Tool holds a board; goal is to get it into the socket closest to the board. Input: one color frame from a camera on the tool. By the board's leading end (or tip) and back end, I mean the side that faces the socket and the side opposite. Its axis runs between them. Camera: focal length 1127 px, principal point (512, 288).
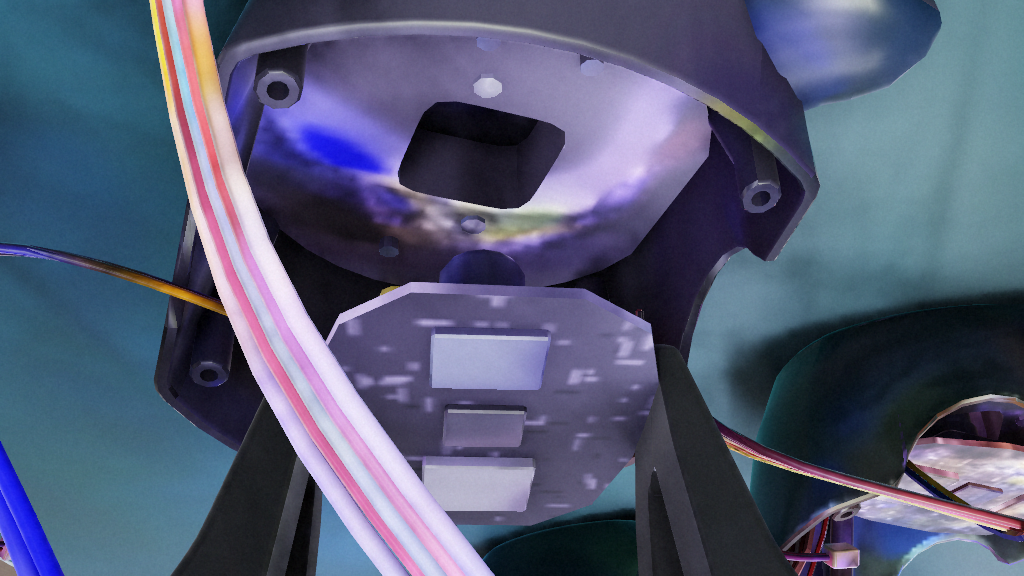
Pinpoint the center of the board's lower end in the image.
(481, 270)
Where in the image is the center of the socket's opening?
(479, 158)
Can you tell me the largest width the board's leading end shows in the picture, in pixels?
85 px
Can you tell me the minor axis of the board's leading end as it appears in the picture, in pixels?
47 px
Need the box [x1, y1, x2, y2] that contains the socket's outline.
[389, 94, 575, 214]
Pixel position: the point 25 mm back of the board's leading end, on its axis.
(482, 432)
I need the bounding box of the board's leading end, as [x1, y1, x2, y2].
[439, 245, 524, 292]
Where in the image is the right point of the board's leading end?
(525, 269)
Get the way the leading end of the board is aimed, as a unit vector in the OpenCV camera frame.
[-0.02, -0.84, 0.55]
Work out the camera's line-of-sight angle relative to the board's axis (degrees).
55.9°
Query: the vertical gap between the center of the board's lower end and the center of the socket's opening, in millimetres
16 mm
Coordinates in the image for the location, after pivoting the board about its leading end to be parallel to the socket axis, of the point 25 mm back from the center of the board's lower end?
(483, 432)
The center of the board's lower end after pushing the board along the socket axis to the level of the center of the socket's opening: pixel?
(481, 179)
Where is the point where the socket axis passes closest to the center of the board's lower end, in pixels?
(480, 249)
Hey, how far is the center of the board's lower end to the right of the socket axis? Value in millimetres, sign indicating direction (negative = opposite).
0
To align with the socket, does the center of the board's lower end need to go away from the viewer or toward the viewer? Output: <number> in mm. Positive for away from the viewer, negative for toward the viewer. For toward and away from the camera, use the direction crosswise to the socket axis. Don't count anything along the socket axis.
-5
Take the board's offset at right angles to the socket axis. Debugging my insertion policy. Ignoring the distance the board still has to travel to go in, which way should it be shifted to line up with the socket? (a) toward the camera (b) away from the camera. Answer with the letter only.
a
